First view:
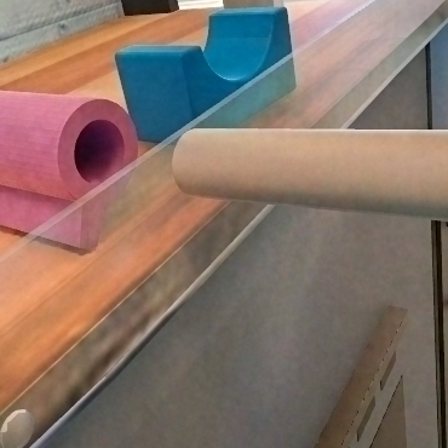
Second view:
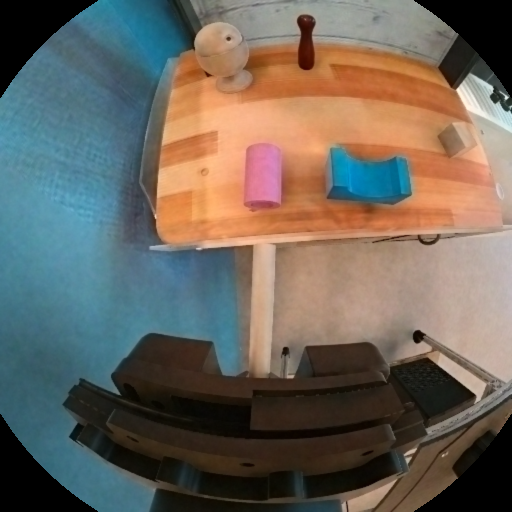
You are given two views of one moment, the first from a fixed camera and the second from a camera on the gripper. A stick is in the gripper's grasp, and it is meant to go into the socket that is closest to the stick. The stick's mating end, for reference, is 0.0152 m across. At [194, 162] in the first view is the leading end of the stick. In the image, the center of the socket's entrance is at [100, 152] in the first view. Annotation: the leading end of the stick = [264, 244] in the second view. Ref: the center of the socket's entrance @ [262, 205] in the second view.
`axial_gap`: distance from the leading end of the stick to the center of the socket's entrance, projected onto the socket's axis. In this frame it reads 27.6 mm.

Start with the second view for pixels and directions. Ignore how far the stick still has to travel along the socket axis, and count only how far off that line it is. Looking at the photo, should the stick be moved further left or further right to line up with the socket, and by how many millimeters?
Further left, 3 mm

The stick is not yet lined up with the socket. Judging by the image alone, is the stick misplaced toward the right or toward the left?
Toward the right

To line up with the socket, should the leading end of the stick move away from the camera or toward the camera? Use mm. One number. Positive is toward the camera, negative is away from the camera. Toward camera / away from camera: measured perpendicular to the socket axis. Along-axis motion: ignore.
0

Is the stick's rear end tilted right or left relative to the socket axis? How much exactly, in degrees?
0 deg

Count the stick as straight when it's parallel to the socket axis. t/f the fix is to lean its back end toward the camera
false

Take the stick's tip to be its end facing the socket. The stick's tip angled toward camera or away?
away
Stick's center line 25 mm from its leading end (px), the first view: [290, 167]
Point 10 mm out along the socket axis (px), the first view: [129, 156]
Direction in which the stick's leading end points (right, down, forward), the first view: [-0.78, -0.06, 0.63]
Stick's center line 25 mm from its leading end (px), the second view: [263, 281]
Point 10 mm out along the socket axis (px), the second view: [261, 219]
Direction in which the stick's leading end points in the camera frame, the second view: [0.04, -1.00, 0.08]
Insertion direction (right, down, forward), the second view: [0.03, -1.00, 0.01]
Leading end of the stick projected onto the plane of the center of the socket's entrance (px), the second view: [265, 205]
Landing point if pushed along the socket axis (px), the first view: [108, 150]

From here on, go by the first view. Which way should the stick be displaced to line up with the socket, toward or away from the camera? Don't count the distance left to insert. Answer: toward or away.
toward

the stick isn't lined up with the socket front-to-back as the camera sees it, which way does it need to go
forward, toward the camera
